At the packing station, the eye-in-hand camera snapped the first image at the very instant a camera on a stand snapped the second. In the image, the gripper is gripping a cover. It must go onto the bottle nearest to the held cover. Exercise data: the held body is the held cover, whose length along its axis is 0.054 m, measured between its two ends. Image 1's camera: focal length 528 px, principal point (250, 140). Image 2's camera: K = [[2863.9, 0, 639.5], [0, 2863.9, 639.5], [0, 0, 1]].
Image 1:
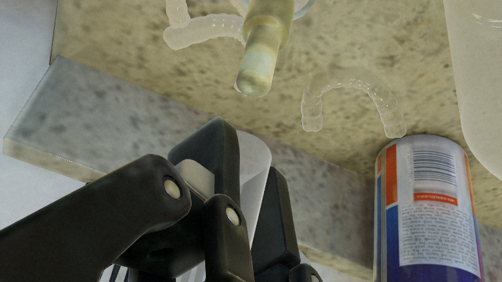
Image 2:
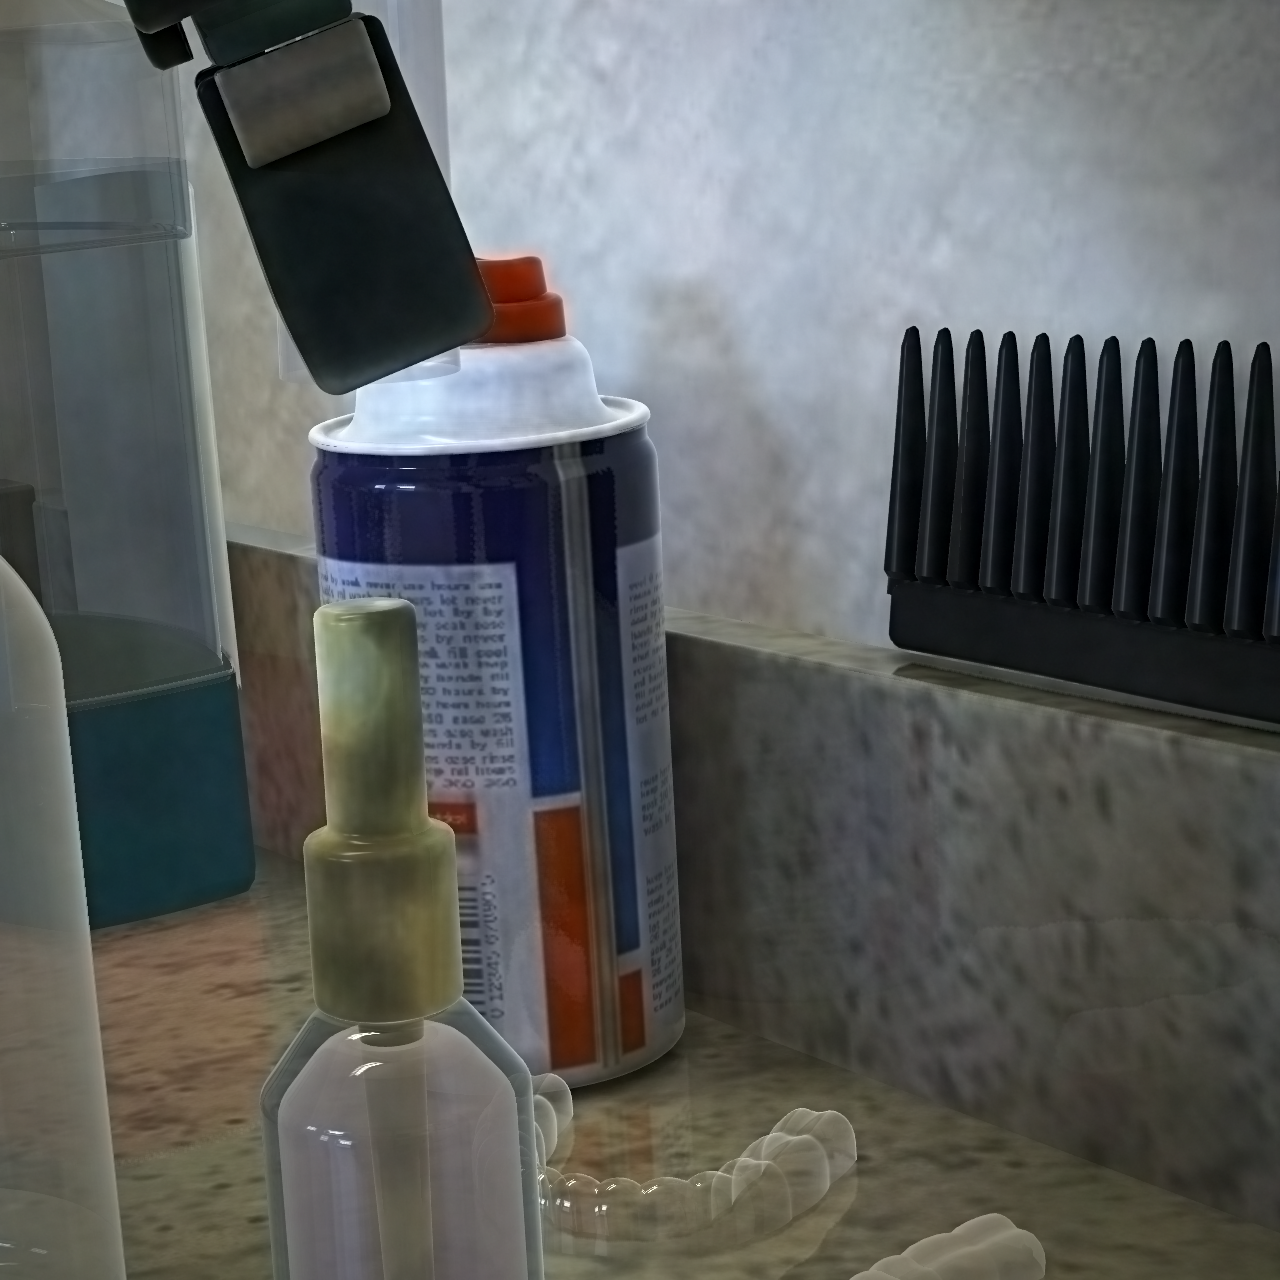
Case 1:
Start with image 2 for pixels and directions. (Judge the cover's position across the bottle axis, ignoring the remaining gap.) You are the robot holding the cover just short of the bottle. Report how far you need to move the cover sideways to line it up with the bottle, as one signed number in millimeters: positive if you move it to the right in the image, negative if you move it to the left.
-2.8 mm

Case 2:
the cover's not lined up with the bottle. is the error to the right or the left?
to the right

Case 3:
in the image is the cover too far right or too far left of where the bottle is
too far right

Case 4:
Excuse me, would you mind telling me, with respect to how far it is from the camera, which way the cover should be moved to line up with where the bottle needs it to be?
Nearer the camera

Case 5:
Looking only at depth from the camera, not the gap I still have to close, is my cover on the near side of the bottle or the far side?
It's on the far side.
